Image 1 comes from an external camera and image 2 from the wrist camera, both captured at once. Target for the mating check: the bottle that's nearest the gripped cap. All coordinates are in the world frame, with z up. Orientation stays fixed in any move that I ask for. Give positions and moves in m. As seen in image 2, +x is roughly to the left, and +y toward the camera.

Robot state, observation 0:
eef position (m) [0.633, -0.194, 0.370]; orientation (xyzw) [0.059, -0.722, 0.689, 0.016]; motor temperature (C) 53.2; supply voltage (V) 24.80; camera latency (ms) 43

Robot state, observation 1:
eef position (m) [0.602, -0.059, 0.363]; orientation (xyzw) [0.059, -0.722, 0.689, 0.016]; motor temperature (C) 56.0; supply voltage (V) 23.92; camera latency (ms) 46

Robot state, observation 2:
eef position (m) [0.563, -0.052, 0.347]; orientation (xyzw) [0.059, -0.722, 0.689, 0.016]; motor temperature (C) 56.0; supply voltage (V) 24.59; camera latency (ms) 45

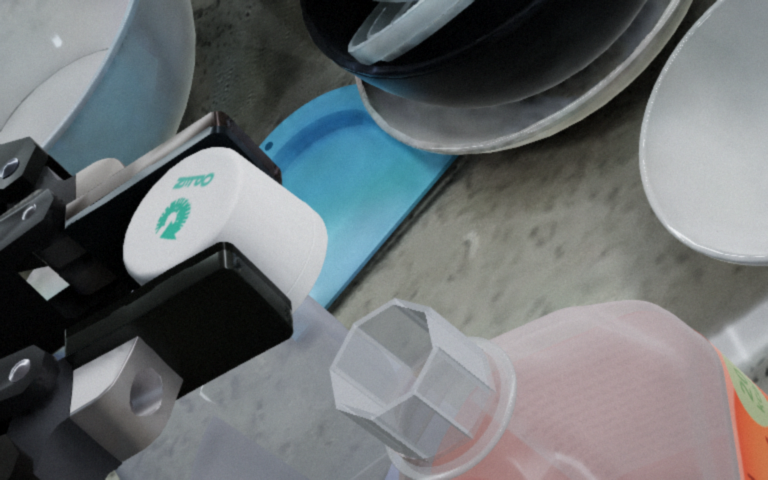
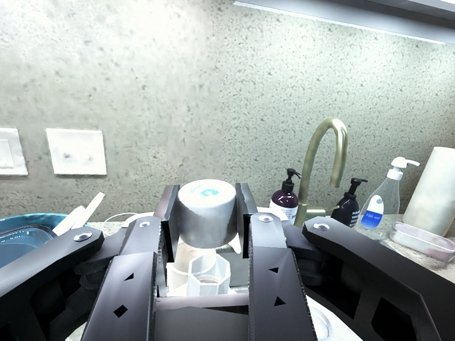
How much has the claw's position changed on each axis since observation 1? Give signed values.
[-0.039, 0.007, -0.016]
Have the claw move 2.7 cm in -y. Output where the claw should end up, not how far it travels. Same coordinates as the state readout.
[0.563, -0.079, 0.347]
